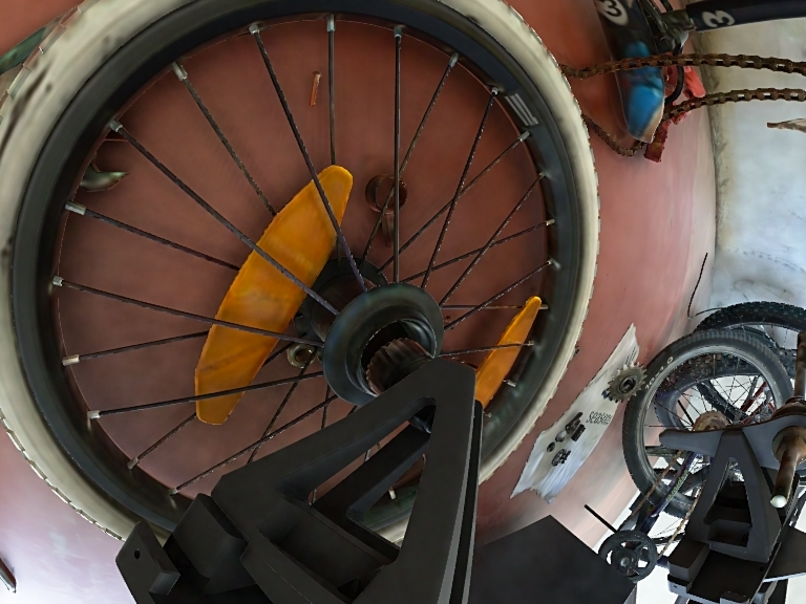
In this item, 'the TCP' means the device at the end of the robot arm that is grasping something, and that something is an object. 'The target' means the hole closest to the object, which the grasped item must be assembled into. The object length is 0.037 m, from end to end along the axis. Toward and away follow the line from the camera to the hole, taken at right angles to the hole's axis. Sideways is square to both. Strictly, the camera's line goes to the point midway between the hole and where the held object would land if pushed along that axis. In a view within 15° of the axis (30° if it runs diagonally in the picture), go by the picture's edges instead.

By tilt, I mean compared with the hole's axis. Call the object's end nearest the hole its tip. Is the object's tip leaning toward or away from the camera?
It's leaning toward the camera.

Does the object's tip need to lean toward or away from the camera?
It needs to lean away from the camera.

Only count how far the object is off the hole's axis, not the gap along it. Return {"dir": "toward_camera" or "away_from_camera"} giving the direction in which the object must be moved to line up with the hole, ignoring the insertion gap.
{"dir": "away_from_camera"}

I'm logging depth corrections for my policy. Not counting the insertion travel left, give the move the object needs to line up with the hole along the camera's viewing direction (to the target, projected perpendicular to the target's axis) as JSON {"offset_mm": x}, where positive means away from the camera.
{"offset_mm": 9}
